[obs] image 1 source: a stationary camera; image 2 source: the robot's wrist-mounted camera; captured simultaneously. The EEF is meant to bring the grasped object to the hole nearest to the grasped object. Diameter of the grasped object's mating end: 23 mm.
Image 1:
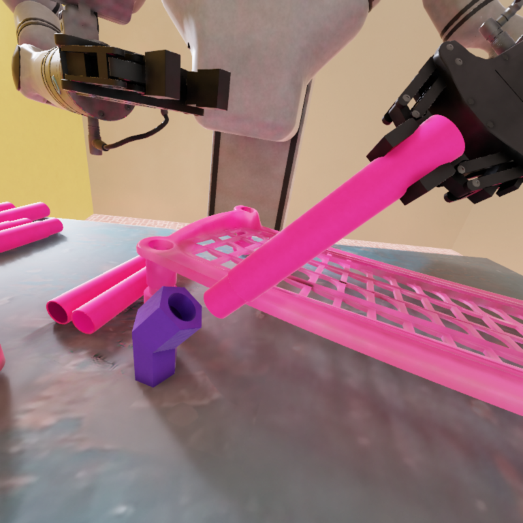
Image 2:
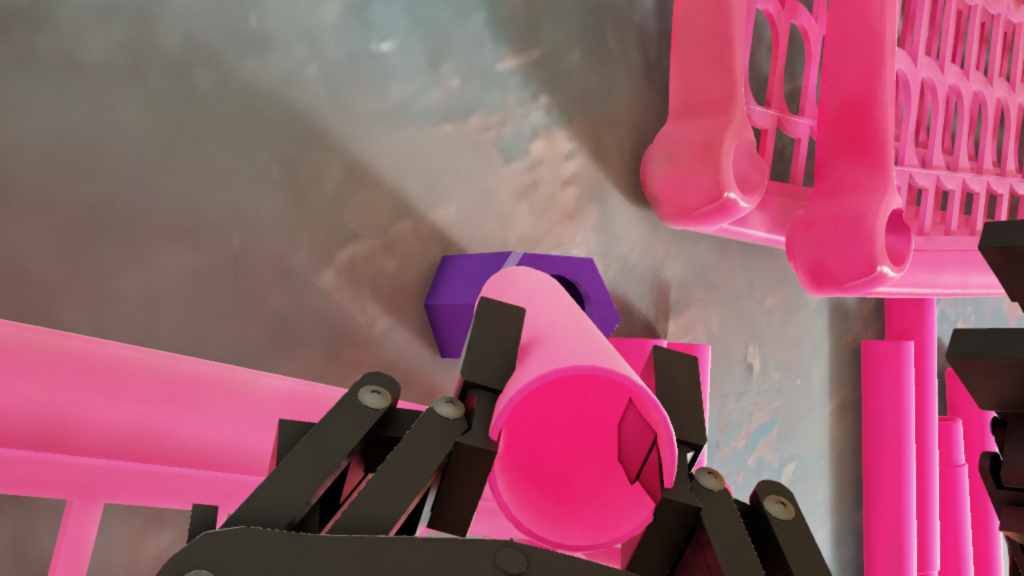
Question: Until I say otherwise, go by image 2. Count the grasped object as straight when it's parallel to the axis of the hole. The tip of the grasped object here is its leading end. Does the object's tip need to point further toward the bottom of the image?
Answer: Yes

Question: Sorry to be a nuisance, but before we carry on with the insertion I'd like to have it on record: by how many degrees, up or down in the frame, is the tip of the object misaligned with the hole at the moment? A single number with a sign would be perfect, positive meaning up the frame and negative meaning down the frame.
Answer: +3.5°

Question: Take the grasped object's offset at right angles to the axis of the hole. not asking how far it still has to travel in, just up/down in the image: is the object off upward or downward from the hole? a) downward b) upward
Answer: b

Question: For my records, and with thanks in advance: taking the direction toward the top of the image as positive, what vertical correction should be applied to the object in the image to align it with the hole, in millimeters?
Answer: -4.0 mm

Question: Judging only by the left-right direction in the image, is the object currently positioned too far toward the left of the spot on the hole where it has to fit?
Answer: Yes

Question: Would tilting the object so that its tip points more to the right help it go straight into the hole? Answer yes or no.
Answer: no

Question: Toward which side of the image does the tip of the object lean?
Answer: Right

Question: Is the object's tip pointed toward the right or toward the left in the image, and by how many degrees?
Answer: Toward the right, 3.5°
